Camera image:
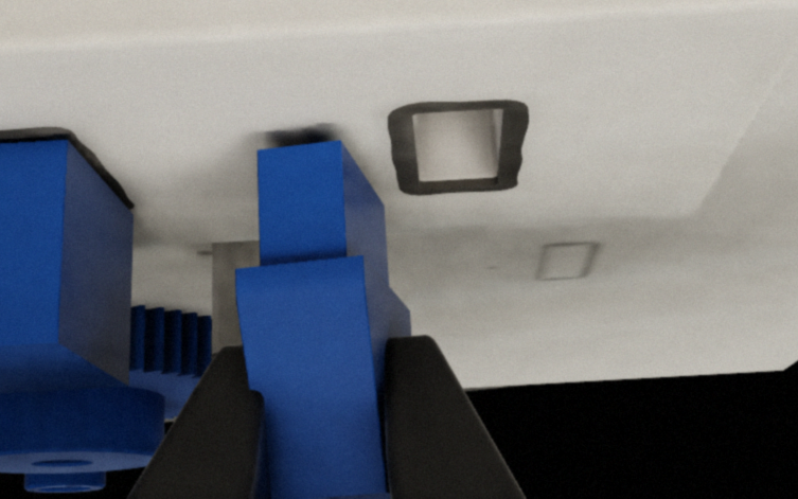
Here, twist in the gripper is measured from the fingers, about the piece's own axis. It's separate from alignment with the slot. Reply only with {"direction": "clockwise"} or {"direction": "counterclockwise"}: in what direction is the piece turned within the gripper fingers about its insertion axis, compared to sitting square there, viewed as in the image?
{"direction": "counterclockwise"}
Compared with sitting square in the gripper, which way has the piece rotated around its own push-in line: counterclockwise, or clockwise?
It has rotated counterclockwise, by 9 degrees.
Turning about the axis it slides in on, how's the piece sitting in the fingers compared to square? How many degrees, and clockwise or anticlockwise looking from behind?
9 degrees anticlockwise
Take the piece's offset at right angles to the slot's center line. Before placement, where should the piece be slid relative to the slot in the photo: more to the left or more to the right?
It should be slid more to the right.
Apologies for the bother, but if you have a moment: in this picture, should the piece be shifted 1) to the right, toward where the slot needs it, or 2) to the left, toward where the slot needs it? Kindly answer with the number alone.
1
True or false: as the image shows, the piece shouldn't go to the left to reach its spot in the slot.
True
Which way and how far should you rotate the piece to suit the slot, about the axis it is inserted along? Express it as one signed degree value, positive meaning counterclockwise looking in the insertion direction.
-7°
